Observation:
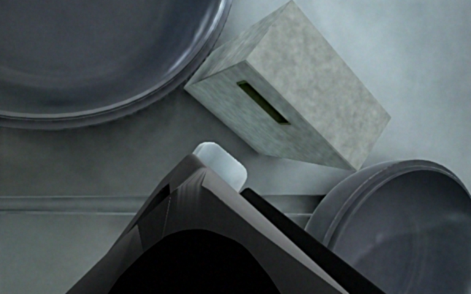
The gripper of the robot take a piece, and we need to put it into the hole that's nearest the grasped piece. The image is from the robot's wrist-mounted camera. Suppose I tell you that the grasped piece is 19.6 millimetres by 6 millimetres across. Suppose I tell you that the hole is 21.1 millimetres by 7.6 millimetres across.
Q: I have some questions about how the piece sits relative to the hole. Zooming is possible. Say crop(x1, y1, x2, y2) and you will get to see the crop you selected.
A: crop(170, 30, 320, 180)
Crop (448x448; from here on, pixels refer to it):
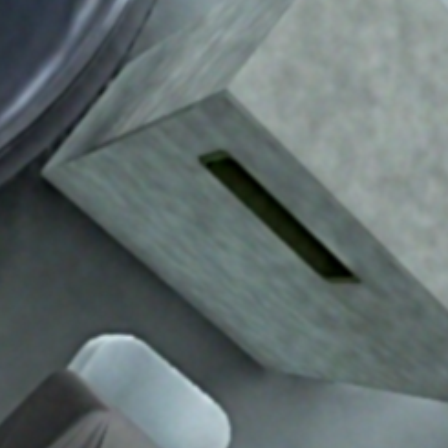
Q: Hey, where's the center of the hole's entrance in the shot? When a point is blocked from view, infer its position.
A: x=279, y=220
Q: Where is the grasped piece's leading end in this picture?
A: x=172, y=373
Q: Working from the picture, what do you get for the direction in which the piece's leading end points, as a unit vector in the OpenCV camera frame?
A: [0.54, -0.80, 0.28]
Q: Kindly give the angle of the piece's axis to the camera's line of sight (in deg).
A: 76°
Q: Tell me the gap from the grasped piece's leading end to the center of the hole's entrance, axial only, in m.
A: 0.0223 m
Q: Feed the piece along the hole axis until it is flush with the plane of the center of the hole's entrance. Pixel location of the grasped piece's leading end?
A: x=282, y=221
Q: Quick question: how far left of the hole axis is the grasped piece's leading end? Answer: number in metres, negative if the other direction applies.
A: -0.0004
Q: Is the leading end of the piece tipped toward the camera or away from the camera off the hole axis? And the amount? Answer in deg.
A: away, 5°
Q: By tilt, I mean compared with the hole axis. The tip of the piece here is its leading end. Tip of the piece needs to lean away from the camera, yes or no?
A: No
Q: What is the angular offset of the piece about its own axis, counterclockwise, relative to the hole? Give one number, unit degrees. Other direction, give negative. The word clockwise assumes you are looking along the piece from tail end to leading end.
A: -1
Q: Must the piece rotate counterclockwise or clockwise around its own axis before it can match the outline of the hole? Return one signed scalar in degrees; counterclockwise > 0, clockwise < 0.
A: 1
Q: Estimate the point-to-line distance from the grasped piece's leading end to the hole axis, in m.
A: 0.0005 m
